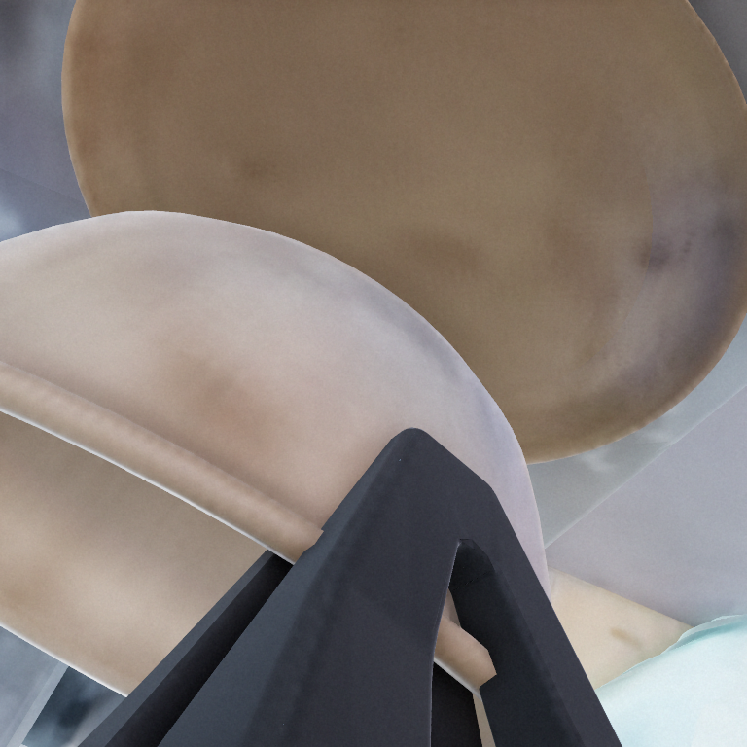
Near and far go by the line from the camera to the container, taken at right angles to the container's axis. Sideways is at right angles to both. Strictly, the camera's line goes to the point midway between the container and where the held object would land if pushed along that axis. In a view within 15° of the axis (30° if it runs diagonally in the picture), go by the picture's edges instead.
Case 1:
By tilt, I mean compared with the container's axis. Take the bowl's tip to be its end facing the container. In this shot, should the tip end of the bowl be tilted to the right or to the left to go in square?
It should be tilted to the left.
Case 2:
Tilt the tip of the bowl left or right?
Left
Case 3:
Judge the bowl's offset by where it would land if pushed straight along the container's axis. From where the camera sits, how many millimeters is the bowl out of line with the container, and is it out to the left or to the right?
2 mm, to the left
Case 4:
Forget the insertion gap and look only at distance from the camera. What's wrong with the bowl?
Too far from the camera.
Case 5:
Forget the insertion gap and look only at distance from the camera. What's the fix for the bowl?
Move it toward the camera.
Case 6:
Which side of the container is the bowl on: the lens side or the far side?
the far side
